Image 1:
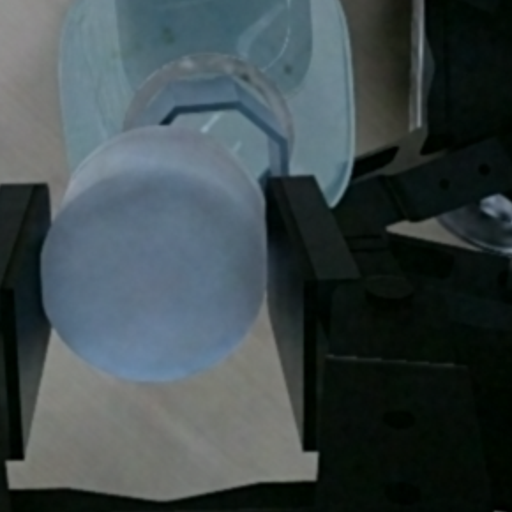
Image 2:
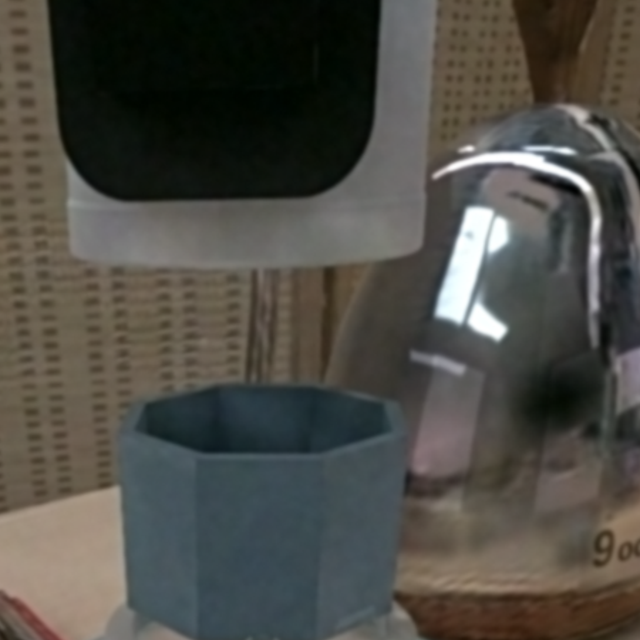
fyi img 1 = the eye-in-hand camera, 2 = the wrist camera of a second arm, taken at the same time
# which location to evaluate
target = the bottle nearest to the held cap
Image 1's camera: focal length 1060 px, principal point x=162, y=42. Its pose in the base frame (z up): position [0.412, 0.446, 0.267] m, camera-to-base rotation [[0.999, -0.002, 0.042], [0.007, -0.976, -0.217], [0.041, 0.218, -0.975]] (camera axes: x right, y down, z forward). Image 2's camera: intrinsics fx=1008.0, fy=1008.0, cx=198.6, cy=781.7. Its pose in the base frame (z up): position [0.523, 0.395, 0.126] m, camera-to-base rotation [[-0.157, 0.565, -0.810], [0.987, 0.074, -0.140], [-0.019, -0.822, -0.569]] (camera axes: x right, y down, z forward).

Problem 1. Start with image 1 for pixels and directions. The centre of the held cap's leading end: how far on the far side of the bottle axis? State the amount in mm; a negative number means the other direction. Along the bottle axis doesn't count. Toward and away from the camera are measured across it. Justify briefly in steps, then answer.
Image 1: leading end at x=163, y=223, bottle at x=213, y=177
Image 2: leading end at x=245, y=249, bottle at x=263, y=416
Let g be the gap along the axis, d the offset away from image 1's camera, and s the offset to the right in image 1
s ≈ -9.2 mm
In image 1 it looks 4.9 mm out along the axis: 0.35 g + 0.93 d + 0.07 s = 4.9
In image 2 it looks 14.5 mm out along the axis: 0.97 g - 0.02 d - 0.25 s = 14.5
Solving: g = 12.6 mm, d = 1.2 mm
So: 1.2

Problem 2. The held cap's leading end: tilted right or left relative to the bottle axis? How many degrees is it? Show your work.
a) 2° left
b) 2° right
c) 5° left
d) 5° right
Leading end at x=163, y=223
20 mm back along its center line: x=165, y=280
If it were straight, that would be at x=169, y=280
The difference has a component of 4.2 px left
At about 7.35 px/mm, that's 4.2 / 7.35 = 0.6 mm
Its tail end leans asin(0.6 / 20) = 2° that way, so its leading end points right
So: b

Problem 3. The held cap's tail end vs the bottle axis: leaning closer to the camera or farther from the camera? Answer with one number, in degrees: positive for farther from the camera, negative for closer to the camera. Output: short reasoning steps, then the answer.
Leading end at x=163, y=223
20 mm back along its center line: x=165, y=280
If it were straight, that would be at x=169, y=280
The difference has a component of 0.1 px farther from the camera
At about 6.81 px/mm, that's 0.1 / 6.81 = 0.0 mm
Its tail end leans asin(0.0 / 20) = 0° that way
So: 0
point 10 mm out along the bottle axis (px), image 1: x=218, y=199
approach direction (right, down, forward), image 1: [-0.04, -0.22, 0.98]
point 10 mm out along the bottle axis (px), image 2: x=265, y=297
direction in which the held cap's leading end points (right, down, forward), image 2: [0.02, 0.84, 0.55]
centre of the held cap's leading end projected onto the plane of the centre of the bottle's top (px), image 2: x=244, y=391
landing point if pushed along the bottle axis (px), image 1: x=160, y=194
